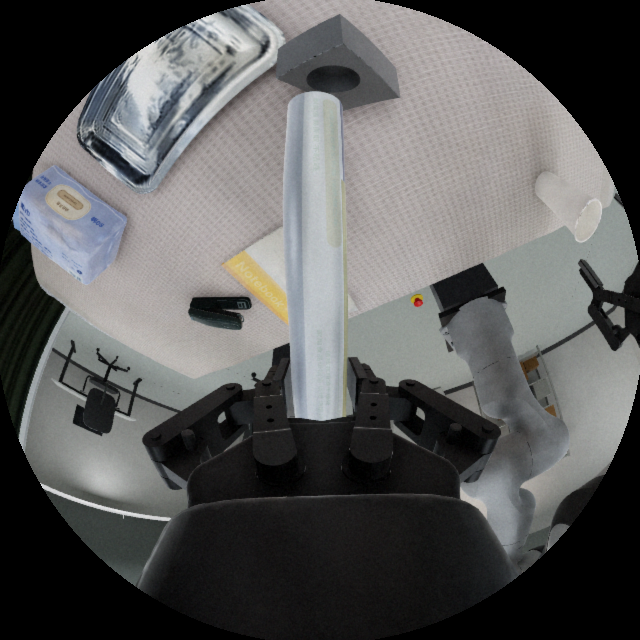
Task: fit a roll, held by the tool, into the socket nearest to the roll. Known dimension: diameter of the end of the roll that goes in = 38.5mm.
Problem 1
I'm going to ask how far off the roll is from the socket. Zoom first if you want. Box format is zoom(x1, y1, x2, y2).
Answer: zoom(190, 20, 480, 310)
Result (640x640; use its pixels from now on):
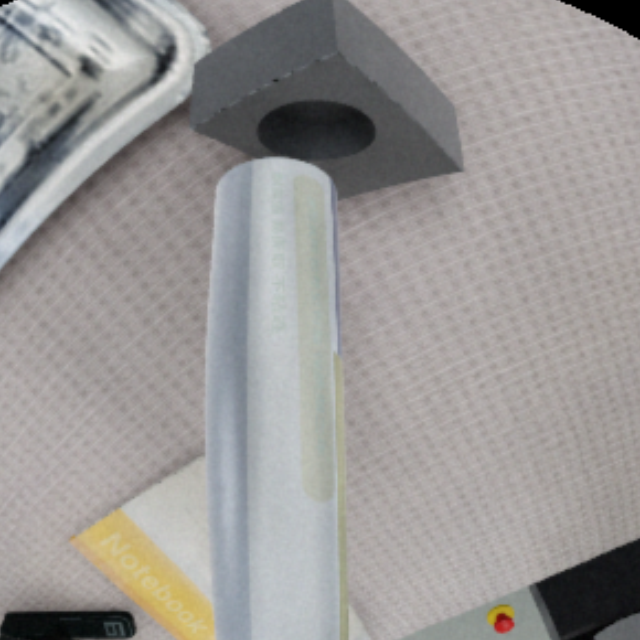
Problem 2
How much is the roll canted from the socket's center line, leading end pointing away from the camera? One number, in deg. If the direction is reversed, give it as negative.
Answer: 12
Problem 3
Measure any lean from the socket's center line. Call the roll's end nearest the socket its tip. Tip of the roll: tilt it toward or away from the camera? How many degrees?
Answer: Toward, 12°
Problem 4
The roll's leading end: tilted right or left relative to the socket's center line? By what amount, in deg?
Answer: left, 1°
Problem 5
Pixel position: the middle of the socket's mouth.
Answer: (316, 132)
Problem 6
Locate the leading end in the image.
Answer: (275, 191)
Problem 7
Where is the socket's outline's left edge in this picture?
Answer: (256, 134)
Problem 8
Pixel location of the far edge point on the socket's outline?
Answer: (315, 160)
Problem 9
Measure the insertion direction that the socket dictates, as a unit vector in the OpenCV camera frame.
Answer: [-0.01, -0.92, -0.40]
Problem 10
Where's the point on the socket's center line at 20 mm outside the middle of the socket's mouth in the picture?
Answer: (318, 173)
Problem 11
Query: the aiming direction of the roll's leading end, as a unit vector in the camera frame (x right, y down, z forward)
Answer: [-0.02, -0.98, -0.19]
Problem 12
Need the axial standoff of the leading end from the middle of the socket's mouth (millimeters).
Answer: 28.0 mm
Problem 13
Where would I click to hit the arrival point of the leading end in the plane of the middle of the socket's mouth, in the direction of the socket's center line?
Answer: (274, 132)
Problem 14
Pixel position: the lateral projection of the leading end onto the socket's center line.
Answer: (319, 191)
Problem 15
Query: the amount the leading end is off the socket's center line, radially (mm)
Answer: 14.0 mm
